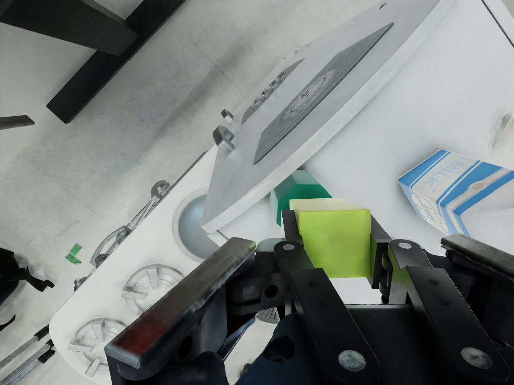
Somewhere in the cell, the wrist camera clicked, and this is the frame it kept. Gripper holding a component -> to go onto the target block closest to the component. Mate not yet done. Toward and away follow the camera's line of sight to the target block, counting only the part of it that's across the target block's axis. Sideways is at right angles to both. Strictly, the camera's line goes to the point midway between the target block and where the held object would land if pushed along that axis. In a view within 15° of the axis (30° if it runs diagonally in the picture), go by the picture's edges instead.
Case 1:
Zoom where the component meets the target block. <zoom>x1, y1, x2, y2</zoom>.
<zoom>230, 160, 420, 350</zoom>
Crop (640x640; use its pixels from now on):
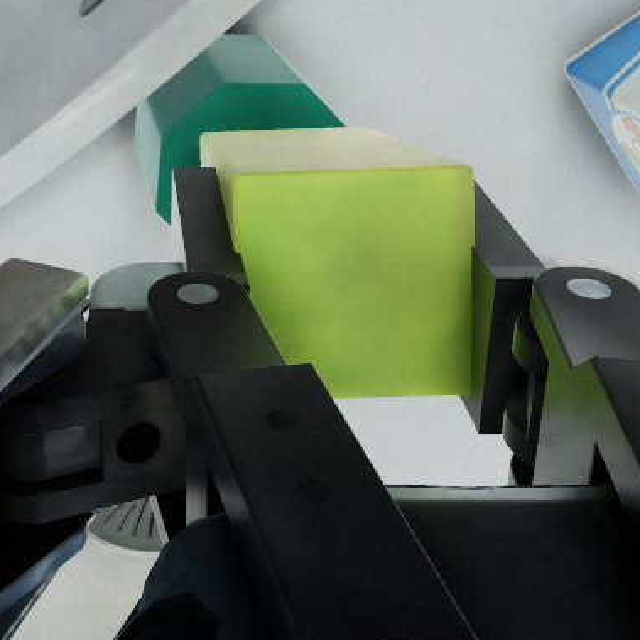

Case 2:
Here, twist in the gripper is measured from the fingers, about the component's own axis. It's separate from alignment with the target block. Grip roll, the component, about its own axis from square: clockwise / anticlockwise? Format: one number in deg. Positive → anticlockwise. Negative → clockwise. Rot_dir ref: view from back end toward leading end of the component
1

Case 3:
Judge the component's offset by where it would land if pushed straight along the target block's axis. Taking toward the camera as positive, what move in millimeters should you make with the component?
0.9 mm

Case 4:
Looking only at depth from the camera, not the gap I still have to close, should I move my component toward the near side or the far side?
Toward the near side.

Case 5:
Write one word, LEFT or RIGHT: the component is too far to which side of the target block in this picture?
RIGHT

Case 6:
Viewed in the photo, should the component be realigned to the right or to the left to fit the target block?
Left

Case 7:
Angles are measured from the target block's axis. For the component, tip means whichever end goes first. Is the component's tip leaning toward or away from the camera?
It's leaning away from the camera.
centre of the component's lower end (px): (286, 210)
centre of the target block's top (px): (257, 178)
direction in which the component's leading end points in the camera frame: [0.03, -0.07, 1.00]
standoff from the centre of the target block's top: 15.9 mm
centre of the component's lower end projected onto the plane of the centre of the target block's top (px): (266, 178)
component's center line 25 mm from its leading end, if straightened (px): (323, 271)
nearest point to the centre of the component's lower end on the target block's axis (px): (276, 210)
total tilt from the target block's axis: 15°
